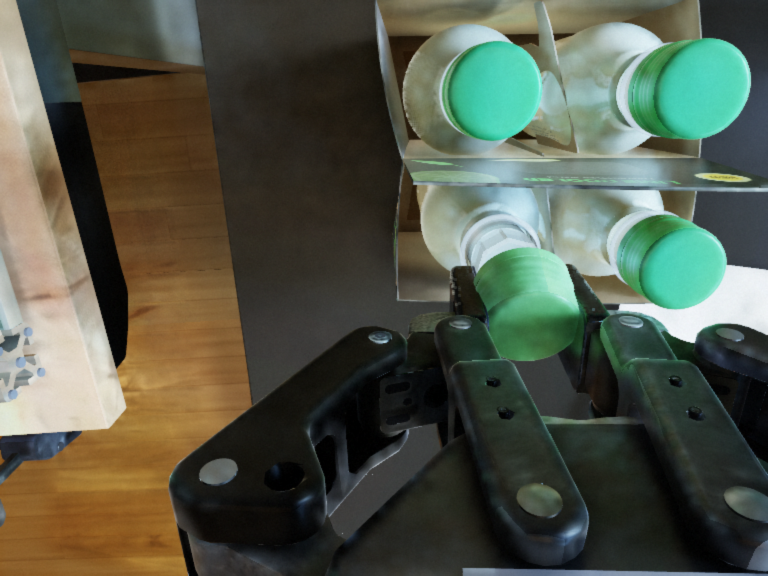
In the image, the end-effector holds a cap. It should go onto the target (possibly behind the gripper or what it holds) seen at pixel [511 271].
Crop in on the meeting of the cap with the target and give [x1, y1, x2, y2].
[410, 200, 580, 370]
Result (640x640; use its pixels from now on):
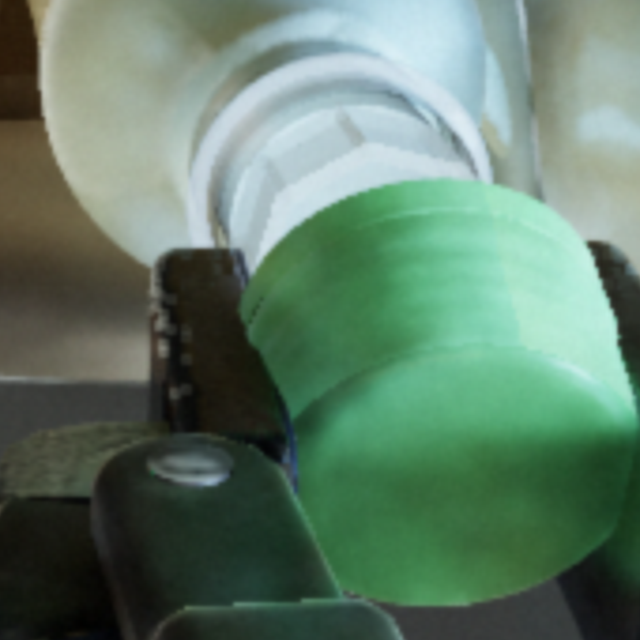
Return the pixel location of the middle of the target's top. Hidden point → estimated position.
(380, 268)
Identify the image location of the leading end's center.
(415, 318)
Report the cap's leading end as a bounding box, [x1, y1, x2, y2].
[237, 176, 599, 446]
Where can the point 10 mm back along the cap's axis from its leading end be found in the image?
(437, 413)
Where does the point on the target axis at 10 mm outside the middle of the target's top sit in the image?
(405, 308)
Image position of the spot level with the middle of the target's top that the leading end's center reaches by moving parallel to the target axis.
(380, 262)
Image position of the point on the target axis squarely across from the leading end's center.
(415, 325)
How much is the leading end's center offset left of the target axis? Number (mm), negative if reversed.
0
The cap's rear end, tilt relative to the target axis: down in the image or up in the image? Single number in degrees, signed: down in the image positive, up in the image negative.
+22
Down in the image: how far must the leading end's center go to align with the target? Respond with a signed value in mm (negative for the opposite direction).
+1
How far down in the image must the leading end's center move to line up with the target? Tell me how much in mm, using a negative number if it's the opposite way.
+1
